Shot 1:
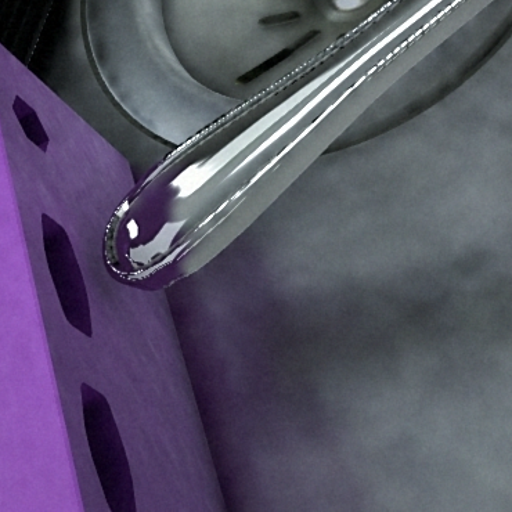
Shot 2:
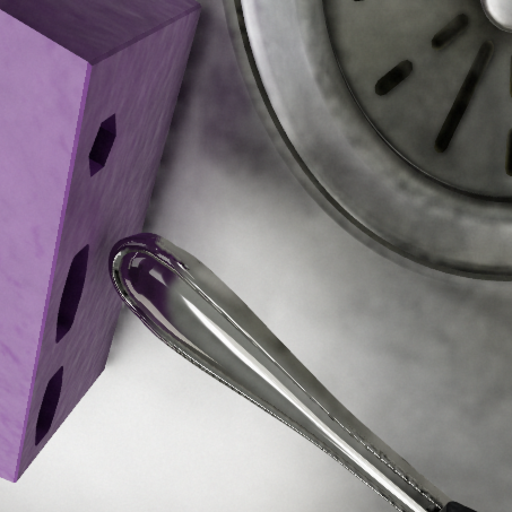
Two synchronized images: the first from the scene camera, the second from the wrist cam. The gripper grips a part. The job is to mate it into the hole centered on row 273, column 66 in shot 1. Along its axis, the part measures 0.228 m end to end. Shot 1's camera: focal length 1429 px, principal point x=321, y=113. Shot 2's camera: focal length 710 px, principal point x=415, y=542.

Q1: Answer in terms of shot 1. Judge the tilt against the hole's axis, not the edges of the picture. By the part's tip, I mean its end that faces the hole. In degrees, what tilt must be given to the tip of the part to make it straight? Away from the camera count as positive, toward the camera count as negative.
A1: -16°
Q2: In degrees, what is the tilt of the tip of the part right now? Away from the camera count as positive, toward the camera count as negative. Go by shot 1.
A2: +16°
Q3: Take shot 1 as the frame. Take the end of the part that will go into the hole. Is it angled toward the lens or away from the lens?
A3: Away from the lens
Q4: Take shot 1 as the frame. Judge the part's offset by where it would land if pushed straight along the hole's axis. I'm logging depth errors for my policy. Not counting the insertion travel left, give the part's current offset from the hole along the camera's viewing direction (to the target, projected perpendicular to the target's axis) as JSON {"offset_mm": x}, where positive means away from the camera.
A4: {"offset_mm": 14.5}
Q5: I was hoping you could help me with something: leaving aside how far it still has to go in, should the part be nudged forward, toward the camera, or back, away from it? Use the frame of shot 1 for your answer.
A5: forward
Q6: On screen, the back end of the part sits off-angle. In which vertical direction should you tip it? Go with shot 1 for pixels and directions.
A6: Down
